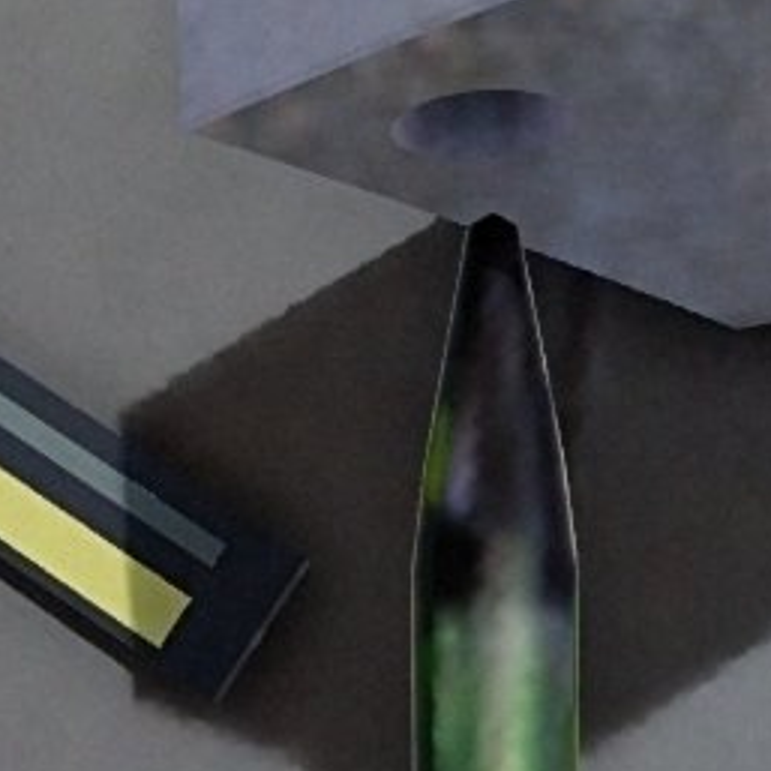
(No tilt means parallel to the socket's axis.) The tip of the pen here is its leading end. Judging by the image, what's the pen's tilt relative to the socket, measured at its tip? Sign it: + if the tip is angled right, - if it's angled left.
4°
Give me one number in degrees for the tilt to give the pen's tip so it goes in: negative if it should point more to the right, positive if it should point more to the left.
+4°
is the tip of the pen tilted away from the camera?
no
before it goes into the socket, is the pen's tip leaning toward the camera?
yes
